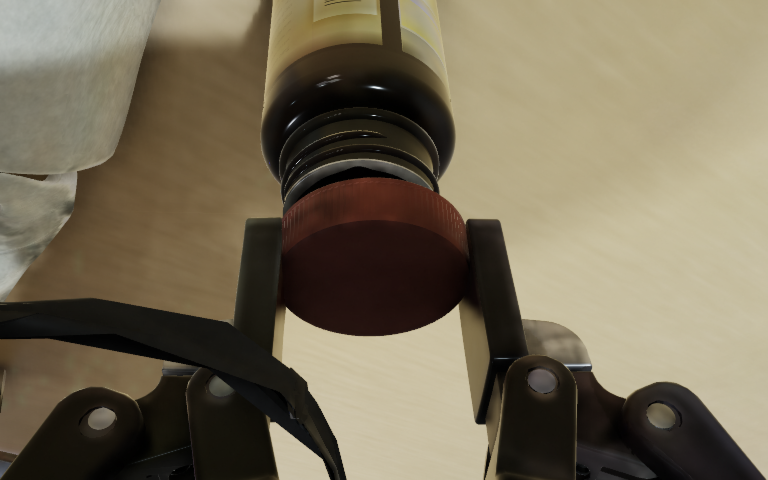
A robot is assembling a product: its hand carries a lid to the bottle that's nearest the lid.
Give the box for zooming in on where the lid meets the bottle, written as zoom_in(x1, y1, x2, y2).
zoom_in(120, 30, 480, 390)
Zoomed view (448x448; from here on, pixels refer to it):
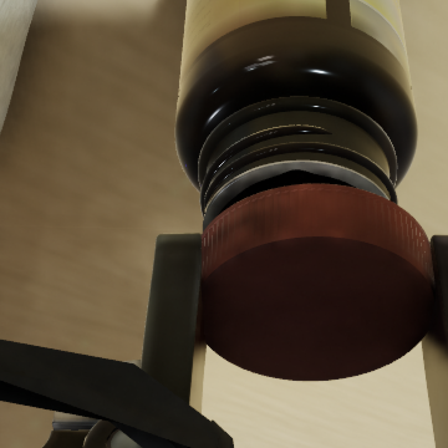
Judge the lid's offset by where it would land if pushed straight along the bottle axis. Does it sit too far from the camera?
No.
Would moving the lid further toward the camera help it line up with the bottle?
No
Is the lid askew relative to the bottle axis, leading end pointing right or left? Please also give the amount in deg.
0°
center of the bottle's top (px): [299, 232]
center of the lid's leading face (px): [313, 266]
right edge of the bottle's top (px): [397, 229]
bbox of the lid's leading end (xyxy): [194, 182, 431, 335]
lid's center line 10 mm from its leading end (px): [314, 312]
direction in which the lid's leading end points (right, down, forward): [-0.03, -0.77, 0.64]
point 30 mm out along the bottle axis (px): [303, 373]
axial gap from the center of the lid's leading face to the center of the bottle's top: 9 mm
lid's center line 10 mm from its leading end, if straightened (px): [315, 312]
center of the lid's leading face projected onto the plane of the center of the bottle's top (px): [311, 226]
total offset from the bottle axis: 3 mm
